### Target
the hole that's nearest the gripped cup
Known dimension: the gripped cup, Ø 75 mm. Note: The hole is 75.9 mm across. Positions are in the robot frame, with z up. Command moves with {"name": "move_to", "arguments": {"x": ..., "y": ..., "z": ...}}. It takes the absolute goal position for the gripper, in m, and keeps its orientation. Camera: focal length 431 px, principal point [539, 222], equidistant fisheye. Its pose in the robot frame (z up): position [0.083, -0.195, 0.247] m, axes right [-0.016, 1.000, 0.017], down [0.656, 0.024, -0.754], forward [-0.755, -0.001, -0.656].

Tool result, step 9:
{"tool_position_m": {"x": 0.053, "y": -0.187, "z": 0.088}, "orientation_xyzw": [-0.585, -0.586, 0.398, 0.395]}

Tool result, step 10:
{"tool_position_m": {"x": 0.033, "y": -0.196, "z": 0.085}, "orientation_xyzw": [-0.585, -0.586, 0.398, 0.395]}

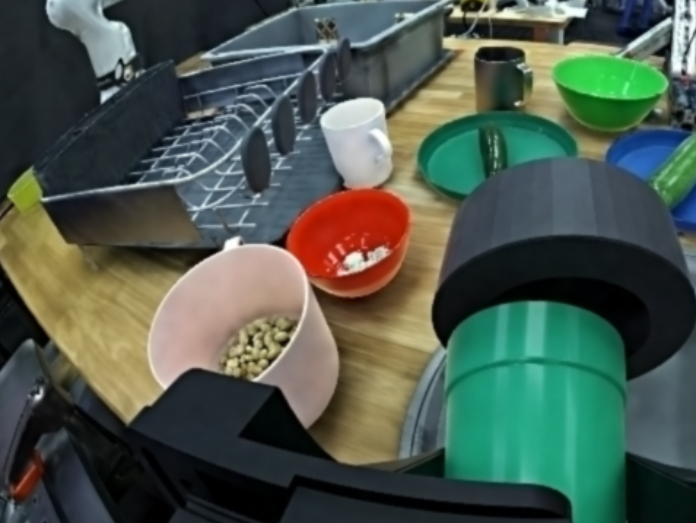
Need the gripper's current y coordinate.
-0.196 m
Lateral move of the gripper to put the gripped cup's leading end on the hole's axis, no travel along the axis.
{"name": "move_to", "arguments": {"x": 0.033, "y": -0.183, "z": 0.087}}
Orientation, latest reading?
[-0.585, -0.586, 0.398, 0.395]
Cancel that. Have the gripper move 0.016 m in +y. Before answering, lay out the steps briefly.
Now at {"x": 0.033, "y": -0.196, "z": 0.085}
Move by {"x": 0.000, "y": 0.016, "z": 0.000}
x: 0.033 + 0.000 = 0.033
y: -0.196 + 0.016 = -0.180
z: 0.085 + 0.000 = 0.085
=> {"name": "move_to", "arguments": {"x": 0.033, "y": -0.180, "z": 0.085}}
